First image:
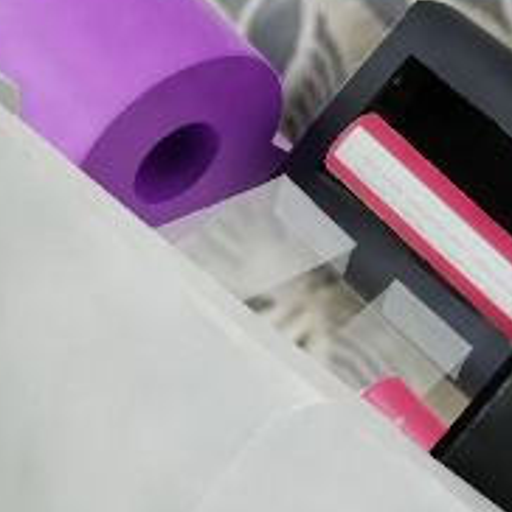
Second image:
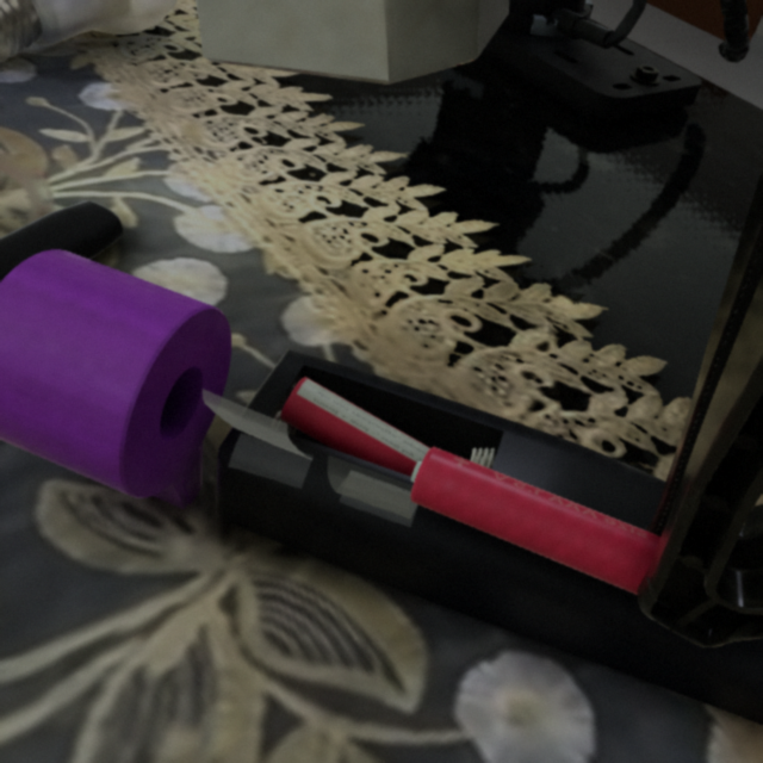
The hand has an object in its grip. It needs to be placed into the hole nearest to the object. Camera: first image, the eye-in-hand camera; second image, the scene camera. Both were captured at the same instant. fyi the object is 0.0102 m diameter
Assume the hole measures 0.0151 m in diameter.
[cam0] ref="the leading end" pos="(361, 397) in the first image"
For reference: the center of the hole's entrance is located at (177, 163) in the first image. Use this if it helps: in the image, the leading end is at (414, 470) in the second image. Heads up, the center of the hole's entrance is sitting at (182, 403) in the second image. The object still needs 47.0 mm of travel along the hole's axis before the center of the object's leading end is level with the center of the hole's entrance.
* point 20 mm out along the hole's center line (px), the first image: (261, 256)
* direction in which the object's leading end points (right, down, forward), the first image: [-0.68, -0.65, 0.34]
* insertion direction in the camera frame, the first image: [-0.69, -0.64, 0.34]
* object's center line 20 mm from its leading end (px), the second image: (523, 514)
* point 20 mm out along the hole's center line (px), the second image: (275, 441)
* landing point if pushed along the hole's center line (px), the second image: (178, 376)
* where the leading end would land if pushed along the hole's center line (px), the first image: (143, 157)
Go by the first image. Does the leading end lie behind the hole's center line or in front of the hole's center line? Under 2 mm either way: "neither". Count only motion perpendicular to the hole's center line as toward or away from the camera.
in front
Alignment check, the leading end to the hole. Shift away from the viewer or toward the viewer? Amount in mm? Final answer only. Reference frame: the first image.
7 mm away
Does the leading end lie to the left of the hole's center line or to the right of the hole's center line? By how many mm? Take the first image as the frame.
3 mm left
